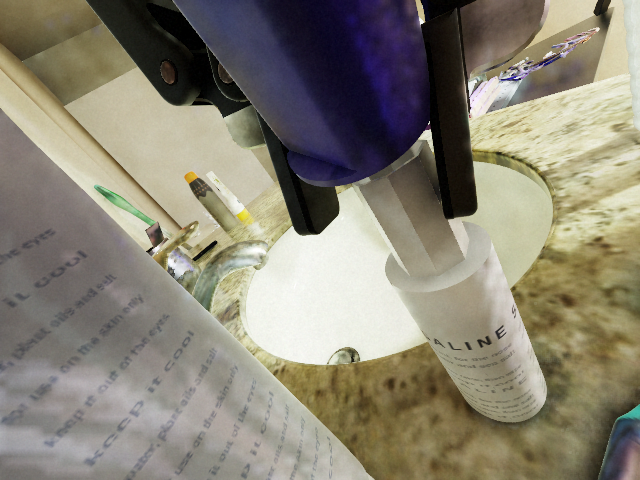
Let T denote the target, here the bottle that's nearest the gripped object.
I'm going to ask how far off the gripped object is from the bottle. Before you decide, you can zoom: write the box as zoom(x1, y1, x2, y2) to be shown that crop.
zoom(190, 0, 550, 360)
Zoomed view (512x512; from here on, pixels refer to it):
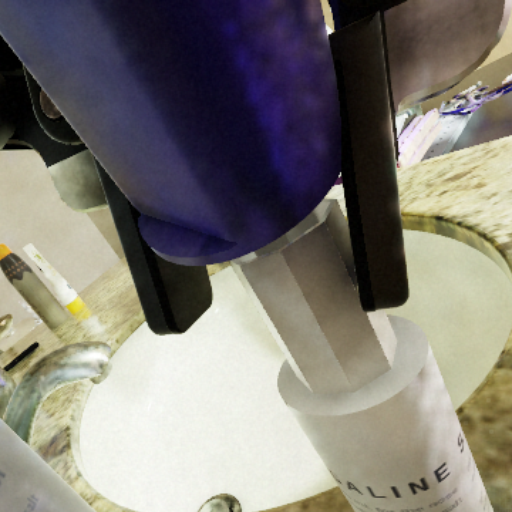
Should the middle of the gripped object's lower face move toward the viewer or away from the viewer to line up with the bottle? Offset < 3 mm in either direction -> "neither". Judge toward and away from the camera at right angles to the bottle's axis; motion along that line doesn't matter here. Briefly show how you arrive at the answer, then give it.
Lower end at (234, 180), bottle at (278, 230)
Gap along the axis ≈ 14.2 mm
Pushed straight on, it lands at (272, 252)
Its miss has a component of 16.6 px toward the viewer
Scale that way ≈ 1.6 px/mm
Offset = 16.6 / 1.6 = 10.4 mm
=> Away
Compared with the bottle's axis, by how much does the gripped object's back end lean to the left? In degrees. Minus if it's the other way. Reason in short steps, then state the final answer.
Lower end at (234, 180)
20 mm back along its center line: (173, 57)
If it were straight, that would be at (166, 54)
The difference has a component of 6.0 px to the right
At about 7.92 px/mm, that's 6.0 / 7.92 = 0.8 mm
Its back end leans asin(0.8 / 20) = 2° that way, so its lower end points to the left
=> -2
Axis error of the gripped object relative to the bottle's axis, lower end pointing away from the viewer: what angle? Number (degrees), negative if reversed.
27
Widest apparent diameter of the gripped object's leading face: 228 px
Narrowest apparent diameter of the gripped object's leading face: 127 px
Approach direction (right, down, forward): [0.54, 0.74, 0.39]
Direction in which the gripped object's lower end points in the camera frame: [0.48, 0.46, 0.75]
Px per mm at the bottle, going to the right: 5.3
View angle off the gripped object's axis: 56°
